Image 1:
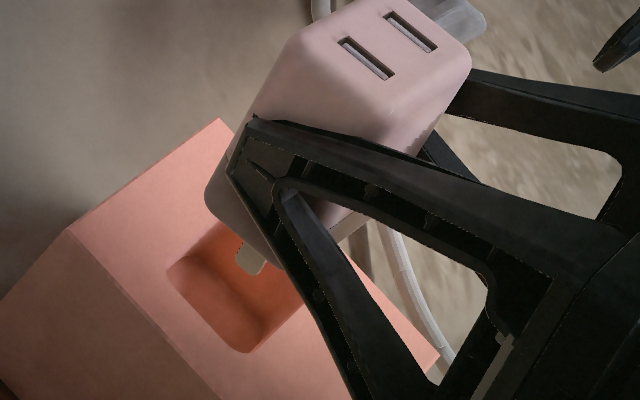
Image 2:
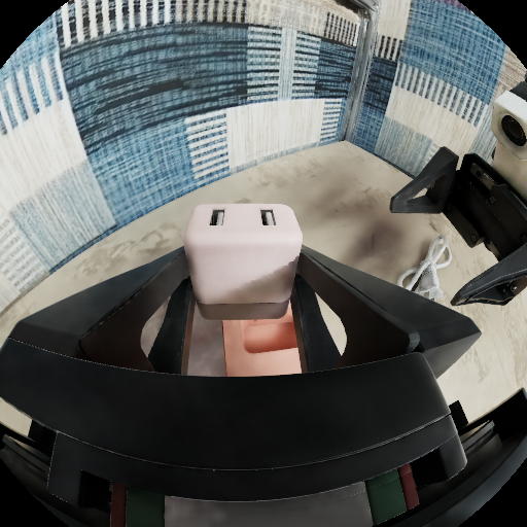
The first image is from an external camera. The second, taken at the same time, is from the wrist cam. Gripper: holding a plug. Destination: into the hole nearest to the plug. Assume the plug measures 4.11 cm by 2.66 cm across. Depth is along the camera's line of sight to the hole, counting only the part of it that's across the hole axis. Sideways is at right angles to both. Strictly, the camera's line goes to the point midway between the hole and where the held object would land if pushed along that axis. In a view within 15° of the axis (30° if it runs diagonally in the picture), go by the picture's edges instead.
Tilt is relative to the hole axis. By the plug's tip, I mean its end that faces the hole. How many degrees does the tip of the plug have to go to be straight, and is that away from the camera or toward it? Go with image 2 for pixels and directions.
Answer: 12°, away from the camera

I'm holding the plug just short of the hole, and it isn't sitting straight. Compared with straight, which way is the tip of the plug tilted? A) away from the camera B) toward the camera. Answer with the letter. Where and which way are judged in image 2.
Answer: B

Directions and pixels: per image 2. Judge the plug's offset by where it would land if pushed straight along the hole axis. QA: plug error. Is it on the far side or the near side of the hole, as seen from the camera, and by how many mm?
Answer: Near side, 5.0 mm

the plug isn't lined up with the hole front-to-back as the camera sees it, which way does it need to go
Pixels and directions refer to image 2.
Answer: back, away from the camera

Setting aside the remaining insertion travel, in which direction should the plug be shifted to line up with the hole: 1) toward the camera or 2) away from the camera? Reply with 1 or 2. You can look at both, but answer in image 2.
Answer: 2

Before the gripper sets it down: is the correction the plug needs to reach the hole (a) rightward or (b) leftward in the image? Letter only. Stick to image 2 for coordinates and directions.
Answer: a

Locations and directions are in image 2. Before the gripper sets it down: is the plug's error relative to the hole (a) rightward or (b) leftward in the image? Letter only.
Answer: b

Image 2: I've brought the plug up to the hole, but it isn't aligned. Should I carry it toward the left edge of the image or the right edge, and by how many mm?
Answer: The right edge, 19.6 mm

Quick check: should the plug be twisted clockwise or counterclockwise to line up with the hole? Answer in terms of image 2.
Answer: counterclockwise

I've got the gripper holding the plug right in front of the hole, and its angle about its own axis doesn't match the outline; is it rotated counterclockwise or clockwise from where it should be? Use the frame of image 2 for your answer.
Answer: It's rotated 4° clockwise from where it should be.

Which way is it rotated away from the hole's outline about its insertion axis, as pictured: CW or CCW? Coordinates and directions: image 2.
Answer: CW
